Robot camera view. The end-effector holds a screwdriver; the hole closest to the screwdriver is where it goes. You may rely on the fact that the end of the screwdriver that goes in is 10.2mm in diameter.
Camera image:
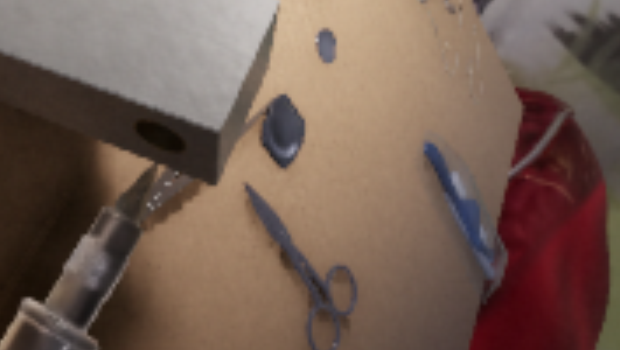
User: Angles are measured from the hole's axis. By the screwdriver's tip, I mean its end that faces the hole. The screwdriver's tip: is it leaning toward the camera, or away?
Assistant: toward

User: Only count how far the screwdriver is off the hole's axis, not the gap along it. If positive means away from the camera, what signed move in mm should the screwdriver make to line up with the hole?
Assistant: -7.3 mm

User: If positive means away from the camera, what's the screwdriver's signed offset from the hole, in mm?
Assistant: +7.3 mm

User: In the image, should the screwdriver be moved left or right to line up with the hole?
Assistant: Left

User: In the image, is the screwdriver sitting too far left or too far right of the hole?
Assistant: Right

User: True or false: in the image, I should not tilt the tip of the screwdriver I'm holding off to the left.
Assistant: False
